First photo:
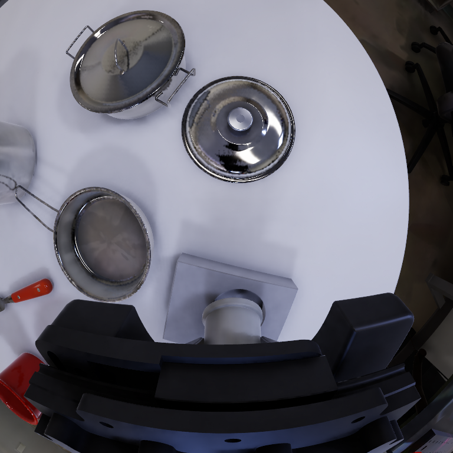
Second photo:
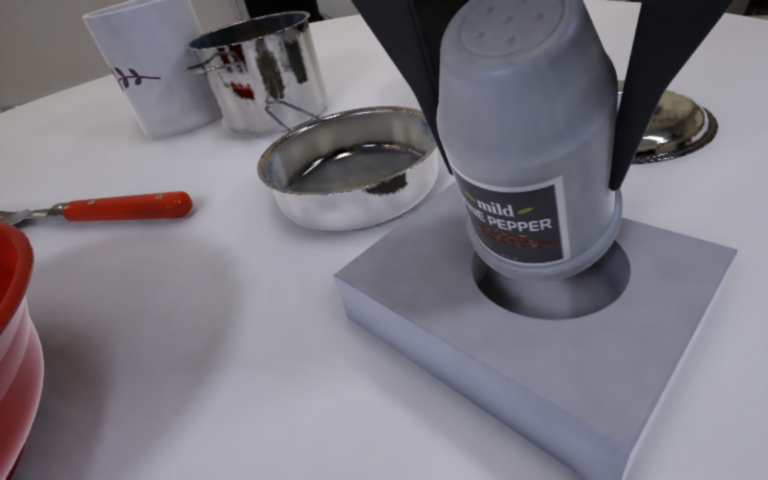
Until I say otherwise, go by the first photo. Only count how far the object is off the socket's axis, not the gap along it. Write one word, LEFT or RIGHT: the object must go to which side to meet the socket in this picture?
RIGHT
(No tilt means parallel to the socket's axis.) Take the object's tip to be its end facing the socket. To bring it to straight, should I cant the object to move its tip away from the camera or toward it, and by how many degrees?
Tip away from the camera, 25°
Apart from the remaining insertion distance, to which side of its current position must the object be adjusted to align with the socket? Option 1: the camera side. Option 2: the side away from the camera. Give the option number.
2
